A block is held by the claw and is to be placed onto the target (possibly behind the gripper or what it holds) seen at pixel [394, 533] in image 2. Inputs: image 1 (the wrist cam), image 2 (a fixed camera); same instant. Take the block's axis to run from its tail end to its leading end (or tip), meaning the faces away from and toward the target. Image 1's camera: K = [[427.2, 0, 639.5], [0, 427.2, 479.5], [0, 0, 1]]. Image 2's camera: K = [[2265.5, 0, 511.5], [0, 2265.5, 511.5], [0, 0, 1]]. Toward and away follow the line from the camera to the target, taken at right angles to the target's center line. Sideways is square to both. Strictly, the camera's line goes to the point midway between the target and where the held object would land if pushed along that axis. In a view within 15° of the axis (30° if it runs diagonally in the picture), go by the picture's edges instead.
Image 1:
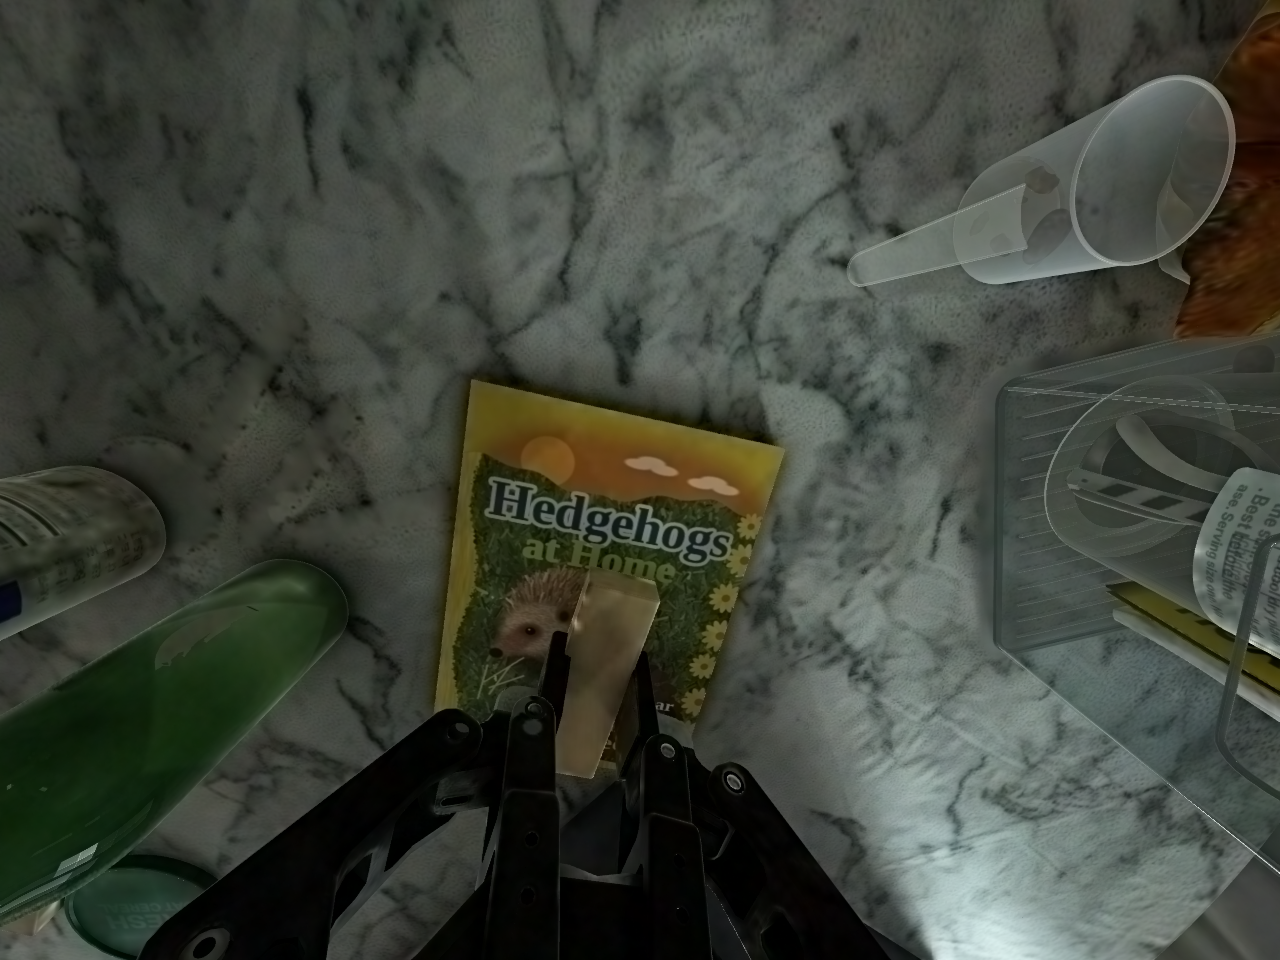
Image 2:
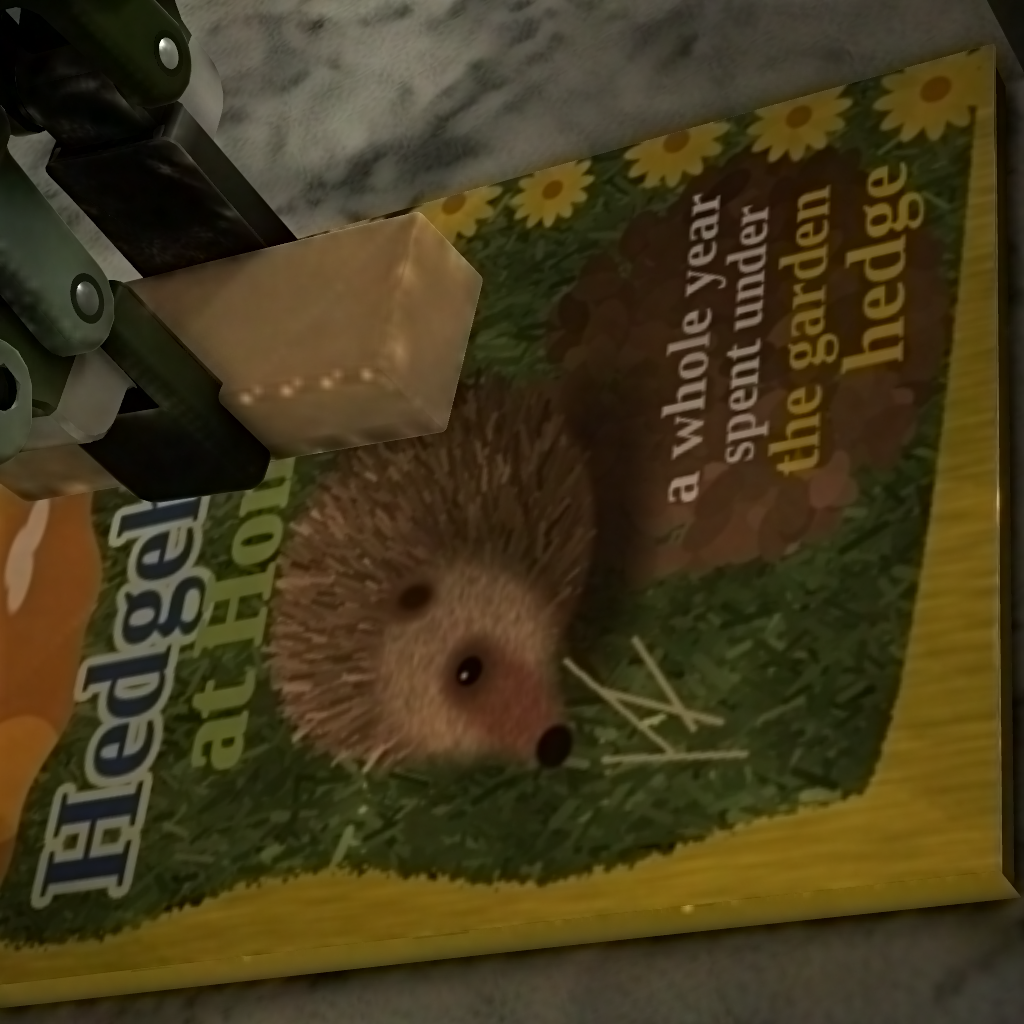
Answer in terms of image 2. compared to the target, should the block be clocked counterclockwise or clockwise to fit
counterclockwise
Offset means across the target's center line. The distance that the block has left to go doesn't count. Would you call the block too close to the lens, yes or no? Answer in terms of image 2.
No
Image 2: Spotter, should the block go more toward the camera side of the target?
Yes
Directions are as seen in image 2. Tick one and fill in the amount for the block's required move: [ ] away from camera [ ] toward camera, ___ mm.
Toward camera, 3 mm
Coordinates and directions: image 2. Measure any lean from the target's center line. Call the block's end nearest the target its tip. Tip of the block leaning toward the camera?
Yes
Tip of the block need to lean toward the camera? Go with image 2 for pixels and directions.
No
